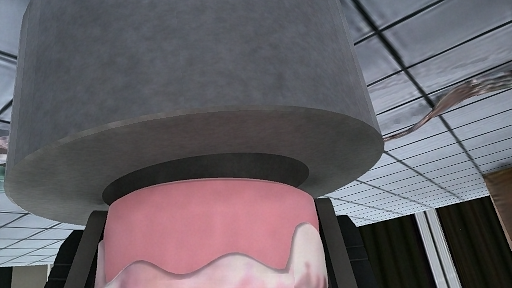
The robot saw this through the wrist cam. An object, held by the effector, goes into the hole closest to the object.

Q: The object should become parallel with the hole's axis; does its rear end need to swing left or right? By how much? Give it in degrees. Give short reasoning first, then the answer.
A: Leading end at (214, 205)
20 mm back along its center line: (216, 270)
If it were straight, that would be at (222, 269)
The difference has a component of 5.9 px left
At about 3.32 px/mm, that's 5.9 / 3.32 = 1.8 mm
Its rear end leans asin(1.8 / 20) = 5° that way, so its leading end points right
Answer: right, 5°
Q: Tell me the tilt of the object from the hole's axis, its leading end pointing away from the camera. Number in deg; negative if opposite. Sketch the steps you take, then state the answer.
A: If it were straight, the object would be seen about 77° from end-on
It's seen about 76° from end-on
Its rear end leans 77 - 76 = 1° toward the camera, so its leading end points away from the camera
Answer: 1
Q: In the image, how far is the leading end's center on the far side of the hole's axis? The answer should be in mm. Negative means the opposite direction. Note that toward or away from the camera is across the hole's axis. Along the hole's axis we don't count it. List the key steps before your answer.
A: Leading end at (214, 205), hole at (210, 190)
Gap along the axis ≈ 6.4 mm
Pushed straight in, it lands at (212, 186)
Its miss has a component of 4.0 px toward the camera
Scale that way ≈ 0.82 px/mm
Offset = 4.0 / 0.82 = 4.9 mm
Answer: -4.9
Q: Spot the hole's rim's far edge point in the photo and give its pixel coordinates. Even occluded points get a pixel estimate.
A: (213, 212)
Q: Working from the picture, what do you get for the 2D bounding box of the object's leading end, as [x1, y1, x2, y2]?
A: [112, 174, 310, 224]
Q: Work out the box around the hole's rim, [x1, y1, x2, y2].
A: [102, 152, 309, 215]
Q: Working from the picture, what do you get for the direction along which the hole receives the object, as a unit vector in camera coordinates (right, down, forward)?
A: [-0.15, -0.92, 0.37]
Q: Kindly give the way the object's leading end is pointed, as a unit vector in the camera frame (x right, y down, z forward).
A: [-0.07, -0.92, 0.39]
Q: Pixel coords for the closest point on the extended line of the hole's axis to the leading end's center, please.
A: (212, 209)
